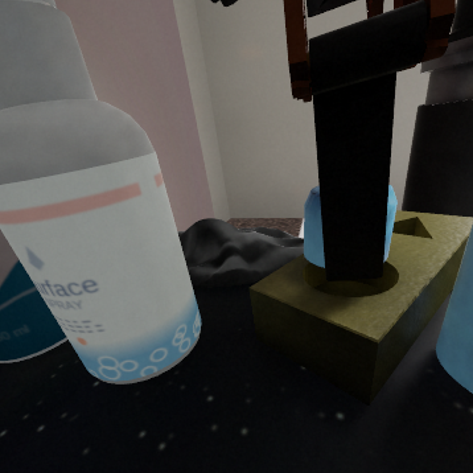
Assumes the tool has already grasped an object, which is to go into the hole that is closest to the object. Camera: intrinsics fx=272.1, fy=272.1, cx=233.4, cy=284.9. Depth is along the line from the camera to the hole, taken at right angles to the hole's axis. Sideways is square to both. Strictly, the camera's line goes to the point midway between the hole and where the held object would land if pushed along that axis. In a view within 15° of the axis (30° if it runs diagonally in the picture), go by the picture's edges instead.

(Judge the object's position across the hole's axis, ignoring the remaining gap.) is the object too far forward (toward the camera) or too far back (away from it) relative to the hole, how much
too far back, 14 mm

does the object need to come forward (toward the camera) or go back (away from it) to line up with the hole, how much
forward, 14 mm

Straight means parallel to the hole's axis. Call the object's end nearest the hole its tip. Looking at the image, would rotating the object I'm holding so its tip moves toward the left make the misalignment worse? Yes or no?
Yes

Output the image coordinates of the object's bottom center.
(343, 251)

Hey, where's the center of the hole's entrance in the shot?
(347, 272)

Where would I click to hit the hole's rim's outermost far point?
(348, 253)

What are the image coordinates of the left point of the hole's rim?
(302, 270)

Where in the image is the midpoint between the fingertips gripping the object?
(347, 250)

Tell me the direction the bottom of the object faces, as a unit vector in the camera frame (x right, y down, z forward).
[0.13, 0.85, 0.52]

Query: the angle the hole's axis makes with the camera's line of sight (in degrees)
61 degrees

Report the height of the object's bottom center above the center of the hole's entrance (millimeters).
4 mm

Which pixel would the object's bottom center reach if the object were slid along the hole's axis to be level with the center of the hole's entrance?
(343, 259)
